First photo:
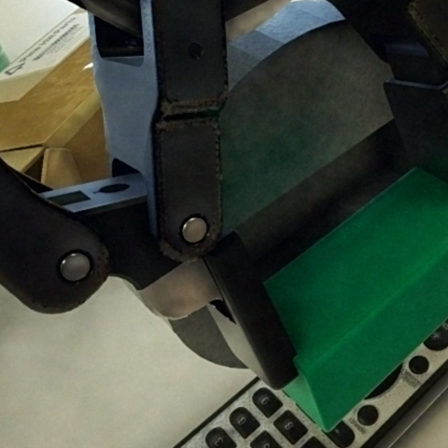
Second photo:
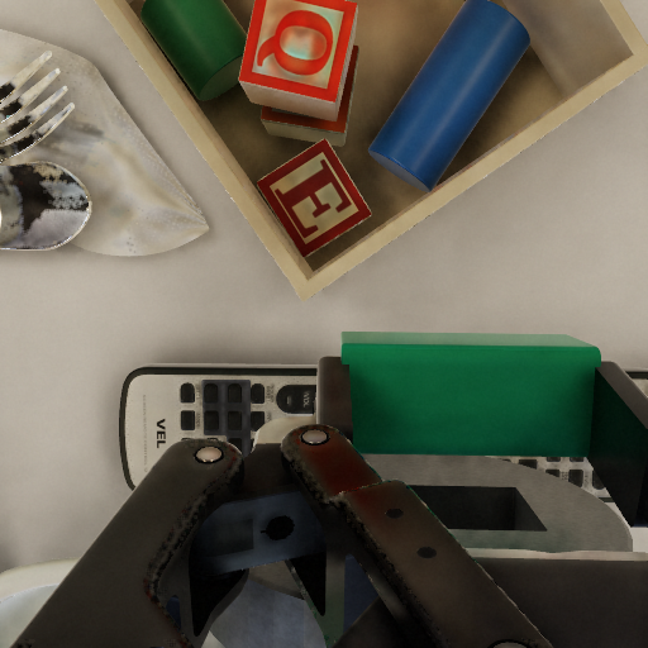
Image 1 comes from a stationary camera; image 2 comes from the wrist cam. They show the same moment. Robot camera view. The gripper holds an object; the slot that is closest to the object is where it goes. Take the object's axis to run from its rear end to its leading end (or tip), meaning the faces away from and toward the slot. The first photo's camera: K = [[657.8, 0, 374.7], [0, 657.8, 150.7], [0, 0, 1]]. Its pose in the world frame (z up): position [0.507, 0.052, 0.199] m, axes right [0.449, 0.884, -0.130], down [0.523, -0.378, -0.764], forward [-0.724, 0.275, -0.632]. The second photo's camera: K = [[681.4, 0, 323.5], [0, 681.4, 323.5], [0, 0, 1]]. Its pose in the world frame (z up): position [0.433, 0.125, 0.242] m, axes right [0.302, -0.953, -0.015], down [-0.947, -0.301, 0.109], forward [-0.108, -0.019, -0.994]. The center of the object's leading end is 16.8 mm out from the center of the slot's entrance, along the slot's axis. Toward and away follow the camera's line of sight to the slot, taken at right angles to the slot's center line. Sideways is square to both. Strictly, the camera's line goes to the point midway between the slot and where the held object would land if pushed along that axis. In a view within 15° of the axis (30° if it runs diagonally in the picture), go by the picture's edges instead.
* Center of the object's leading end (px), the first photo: x=340, y=260
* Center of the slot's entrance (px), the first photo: x=335, y=204
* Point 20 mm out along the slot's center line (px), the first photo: x=385, y=238
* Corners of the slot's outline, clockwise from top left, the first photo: x=227, y=232, x=409, y=107, x=417, y=183, x=256, y=308
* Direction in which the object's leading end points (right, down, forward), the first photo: [-0.69, -0.38, 0.62]
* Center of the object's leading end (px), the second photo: x=457, y=442
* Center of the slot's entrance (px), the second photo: x=405, y=504
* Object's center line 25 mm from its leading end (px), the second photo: x=461, y=345
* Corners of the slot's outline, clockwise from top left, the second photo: x=286, y=482, x=515, y=487, x=548, y=531, x=276, y=525
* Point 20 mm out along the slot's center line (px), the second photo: x=407, y=429
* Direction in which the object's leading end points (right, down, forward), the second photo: [-0.01, 0.99, 0.12]
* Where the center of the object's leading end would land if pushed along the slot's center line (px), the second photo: x=455, y=506
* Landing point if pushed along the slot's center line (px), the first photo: x=300, y=229
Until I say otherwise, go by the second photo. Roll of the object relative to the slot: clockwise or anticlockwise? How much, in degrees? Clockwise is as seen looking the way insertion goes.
Anticlockwise, 1°
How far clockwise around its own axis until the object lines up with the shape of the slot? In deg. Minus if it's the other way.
1
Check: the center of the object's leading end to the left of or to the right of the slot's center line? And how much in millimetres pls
Right, 12.6 mm
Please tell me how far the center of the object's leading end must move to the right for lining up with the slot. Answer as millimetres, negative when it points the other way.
-12.6
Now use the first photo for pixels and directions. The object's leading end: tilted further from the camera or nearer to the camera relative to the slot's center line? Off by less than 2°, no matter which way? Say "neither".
neither
